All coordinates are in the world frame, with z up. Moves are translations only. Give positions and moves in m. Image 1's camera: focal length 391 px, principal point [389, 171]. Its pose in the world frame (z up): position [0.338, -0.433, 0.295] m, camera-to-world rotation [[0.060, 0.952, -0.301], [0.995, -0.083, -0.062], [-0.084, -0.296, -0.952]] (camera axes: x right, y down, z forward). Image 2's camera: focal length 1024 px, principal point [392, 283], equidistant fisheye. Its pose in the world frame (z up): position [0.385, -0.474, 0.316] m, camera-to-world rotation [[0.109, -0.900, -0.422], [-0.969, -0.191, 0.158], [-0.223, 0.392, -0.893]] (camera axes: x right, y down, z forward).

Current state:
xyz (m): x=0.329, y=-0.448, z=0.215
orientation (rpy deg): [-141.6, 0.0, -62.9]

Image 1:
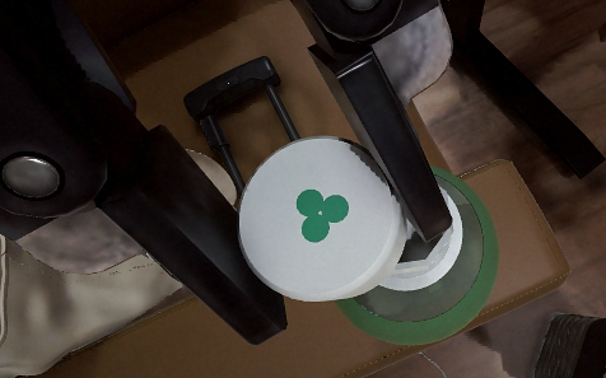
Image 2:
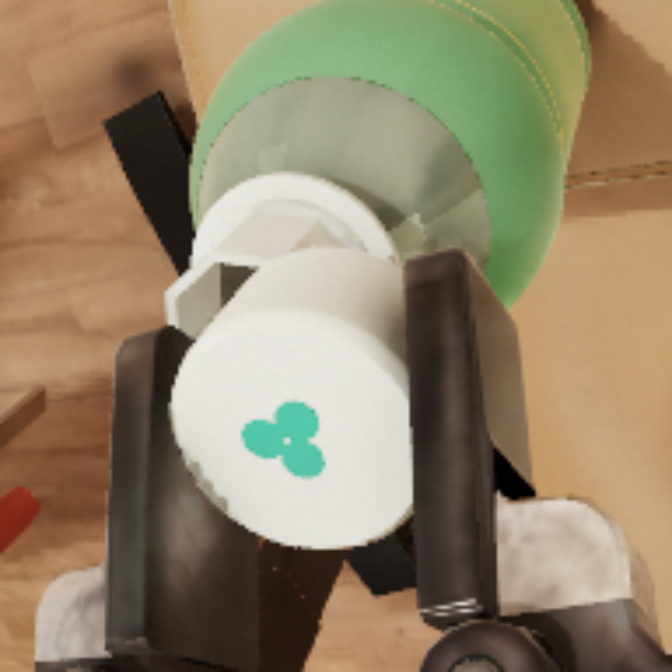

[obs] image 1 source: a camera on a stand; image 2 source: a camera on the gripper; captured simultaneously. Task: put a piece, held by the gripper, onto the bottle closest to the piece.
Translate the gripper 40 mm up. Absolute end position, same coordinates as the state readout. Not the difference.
x=0.329, y=-0.448, z=0.255
